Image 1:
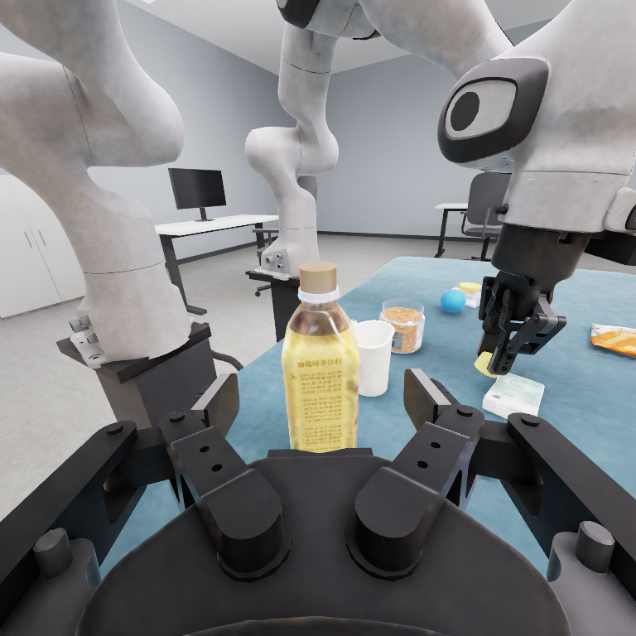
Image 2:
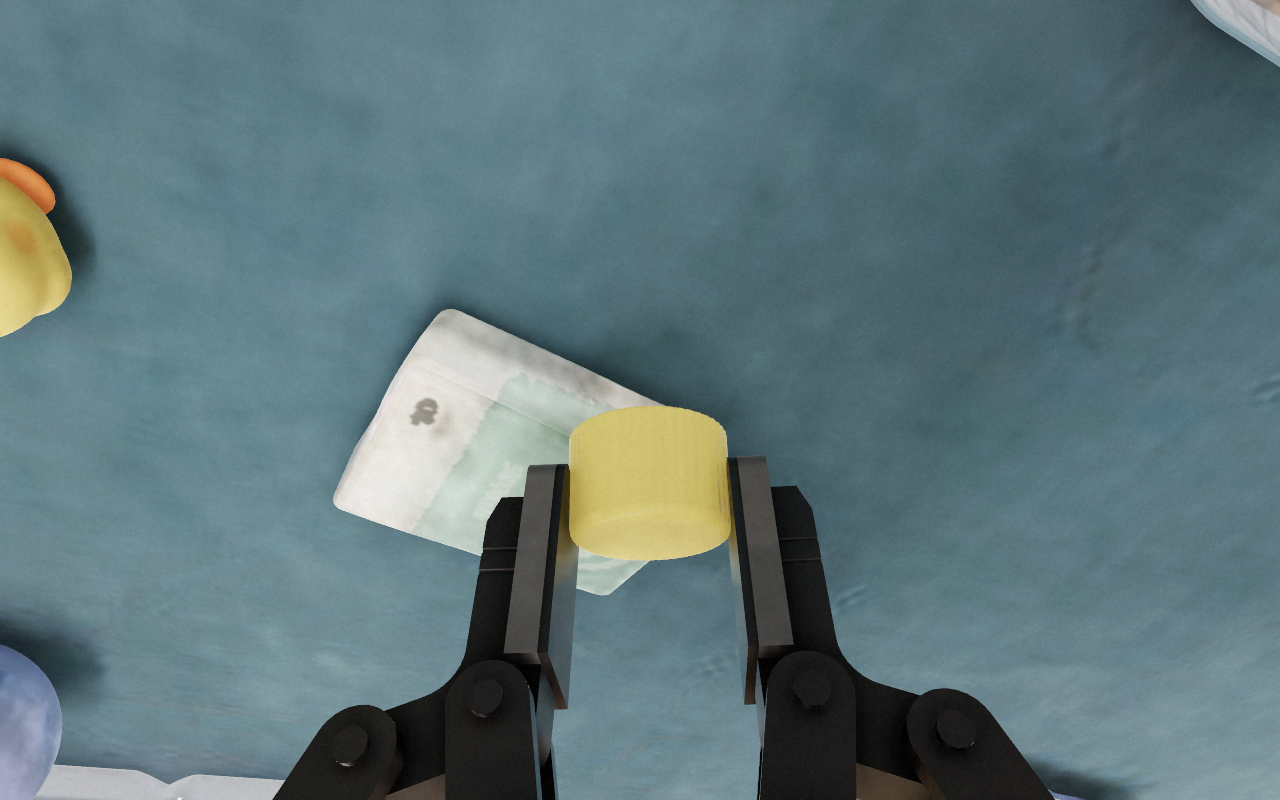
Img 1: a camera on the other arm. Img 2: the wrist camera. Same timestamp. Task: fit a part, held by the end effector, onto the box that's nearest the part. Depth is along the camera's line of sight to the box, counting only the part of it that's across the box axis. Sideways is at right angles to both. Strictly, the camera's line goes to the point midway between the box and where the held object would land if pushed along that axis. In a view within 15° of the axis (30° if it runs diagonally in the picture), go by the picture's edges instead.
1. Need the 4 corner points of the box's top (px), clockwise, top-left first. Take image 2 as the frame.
[410, 365], [721, 496], [607, 604], [328, 509]
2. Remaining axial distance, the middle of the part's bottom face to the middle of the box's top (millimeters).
8 mm
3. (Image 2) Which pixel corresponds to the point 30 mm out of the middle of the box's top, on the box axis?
[509, 622]
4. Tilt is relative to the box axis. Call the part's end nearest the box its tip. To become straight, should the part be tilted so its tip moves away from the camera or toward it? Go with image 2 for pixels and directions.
It should be tilted so its tip moves away from the camera.
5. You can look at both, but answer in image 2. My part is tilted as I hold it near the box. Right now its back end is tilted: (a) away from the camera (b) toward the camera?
a
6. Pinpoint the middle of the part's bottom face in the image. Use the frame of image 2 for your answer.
[647, 439]
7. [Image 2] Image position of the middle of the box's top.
[524, 502]
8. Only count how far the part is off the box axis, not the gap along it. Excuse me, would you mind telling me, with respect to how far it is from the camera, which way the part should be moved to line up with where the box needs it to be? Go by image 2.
Farther from the camera
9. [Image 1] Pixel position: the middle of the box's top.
[516, 390]
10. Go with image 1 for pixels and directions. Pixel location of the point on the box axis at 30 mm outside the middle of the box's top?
[522, 369]
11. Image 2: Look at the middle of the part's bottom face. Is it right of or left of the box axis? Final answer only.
right
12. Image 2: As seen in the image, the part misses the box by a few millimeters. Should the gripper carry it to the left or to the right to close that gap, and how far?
To the left, 25 mm
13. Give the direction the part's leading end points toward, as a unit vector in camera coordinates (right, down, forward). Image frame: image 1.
[-0.31, 0.84, 0.44]
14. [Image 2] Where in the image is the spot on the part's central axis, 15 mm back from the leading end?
[650, 514]
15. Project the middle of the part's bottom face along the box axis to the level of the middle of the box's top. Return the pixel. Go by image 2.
[647, 412]
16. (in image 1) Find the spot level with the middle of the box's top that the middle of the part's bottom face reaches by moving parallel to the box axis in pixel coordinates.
[484, 374]
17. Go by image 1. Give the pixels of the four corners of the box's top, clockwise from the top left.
[500, 369], [545, 384], [535, 416], [485, 396]
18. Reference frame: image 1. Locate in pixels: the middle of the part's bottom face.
[485, 370]
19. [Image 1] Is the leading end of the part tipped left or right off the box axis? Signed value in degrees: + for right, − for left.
-18
